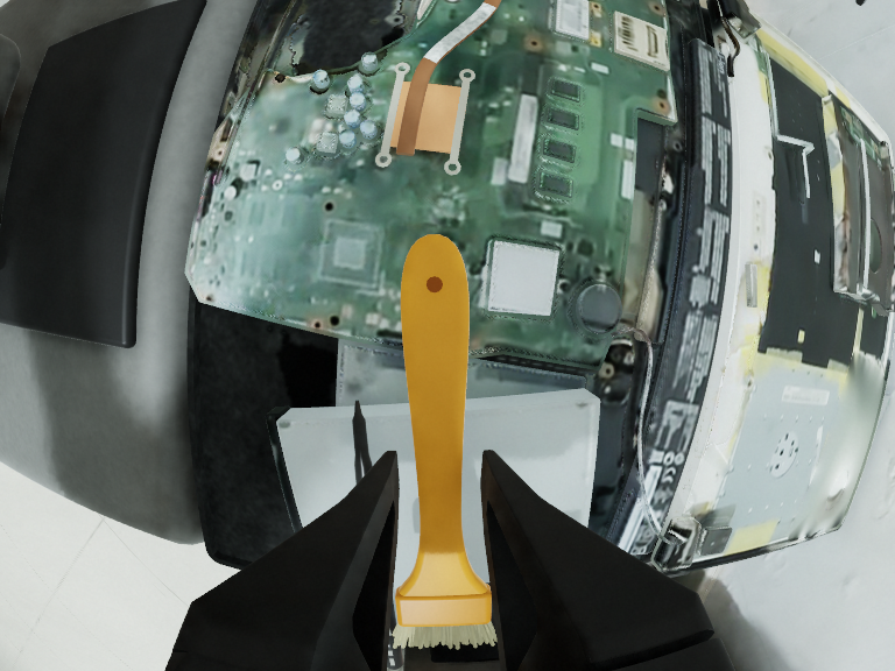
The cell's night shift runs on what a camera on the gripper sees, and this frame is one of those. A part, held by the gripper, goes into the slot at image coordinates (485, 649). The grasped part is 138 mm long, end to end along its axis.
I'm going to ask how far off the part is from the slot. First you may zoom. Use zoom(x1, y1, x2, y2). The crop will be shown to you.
zoom(200, 171, 700, 671)
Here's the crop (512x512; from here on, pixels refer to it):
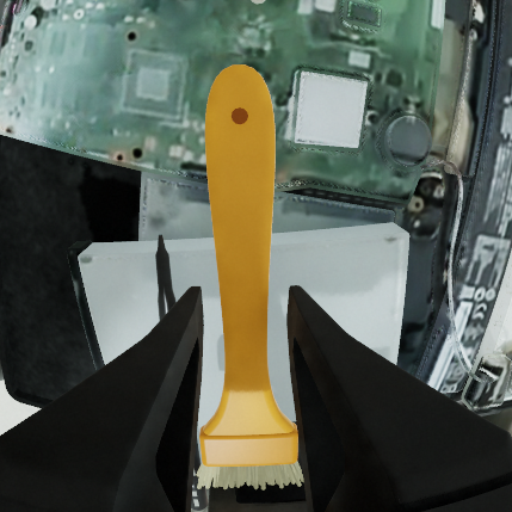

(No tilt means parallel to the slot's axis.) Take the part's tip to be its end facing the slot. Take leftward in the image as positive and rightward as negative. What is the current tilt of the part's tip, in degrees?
2°

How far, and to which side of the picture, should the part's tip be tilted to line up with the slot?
2° to the right

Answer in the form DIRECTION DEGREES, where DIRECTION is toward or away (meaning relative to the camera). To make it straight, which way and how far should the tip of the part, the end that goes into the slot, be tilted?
away 7

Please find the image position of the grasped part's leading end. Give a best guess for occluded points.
[250, 483]

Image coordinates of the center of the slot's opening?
[292, 489]

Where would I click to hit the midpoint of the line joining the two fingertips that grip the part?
[245, 302]

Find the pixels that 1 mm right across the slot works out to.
2.9

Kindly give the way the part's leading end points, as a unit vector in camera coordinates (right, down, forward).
[0.02, 1.00, 0.00]

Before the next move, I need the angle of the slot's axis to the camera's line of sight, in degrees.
37°

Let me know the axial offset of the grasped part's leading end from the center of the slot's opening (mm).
4 mm

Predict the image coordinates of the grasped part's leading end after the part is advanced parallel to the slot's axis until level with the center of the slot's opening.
[251, 488]
